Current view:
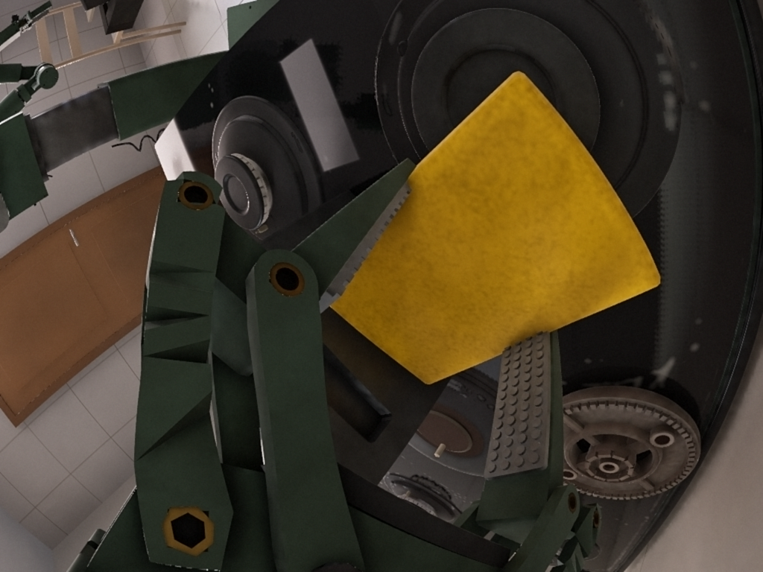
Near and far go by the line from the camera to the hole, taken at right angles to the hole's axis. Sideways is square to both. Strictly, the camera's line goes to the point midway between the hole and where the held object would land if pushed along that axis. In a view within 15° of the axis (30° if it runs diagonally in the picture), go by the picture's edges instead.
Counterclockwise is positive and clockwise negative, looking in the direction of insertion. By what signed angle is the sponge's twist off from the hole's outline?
+12°
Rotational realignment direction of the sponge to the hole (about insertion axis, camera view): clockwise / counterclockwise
clockwise
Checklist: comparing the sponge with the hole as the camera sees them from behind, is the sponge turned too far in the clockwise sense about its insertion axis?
No
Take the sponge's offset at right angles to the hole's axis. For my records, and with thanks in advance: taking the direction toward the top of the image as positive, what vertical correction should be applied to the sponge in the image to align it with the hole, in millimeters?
-11 mm
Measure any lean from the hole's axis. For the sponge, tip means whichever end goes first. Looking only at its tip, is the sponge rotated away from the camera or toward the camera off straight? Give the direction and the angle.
Toward the camera, 8°
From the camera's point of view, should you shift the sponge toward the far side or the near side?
The near side
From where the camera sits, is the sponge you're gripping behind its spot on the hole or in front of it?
Behind
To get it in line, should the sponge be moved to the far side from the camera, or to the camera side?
To the camera side, 23 mm.
